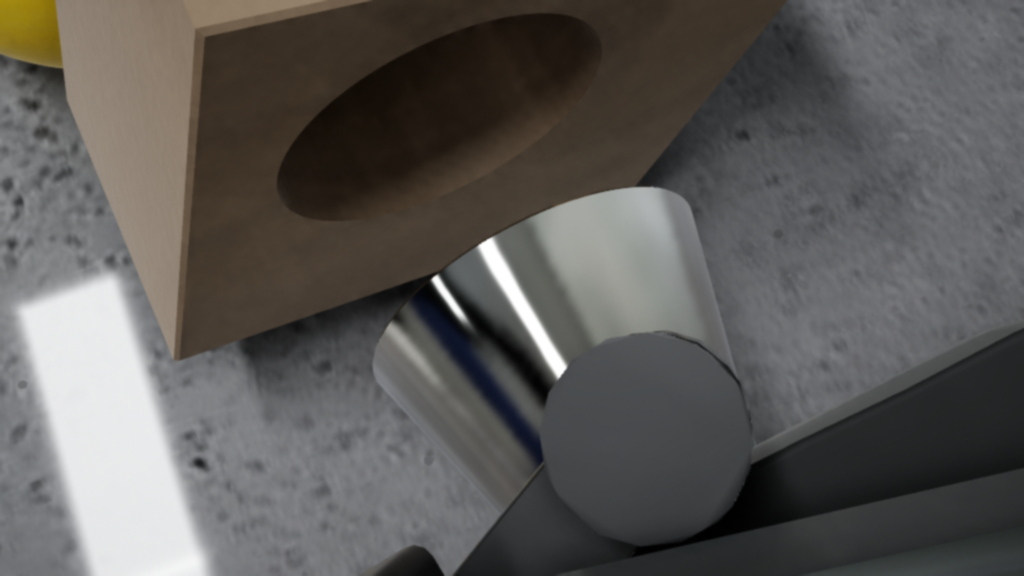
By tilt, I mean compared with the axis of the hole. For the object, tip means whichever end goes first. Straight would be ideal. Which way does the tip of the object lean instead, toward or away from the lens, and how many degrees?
Away from the lens, 9°
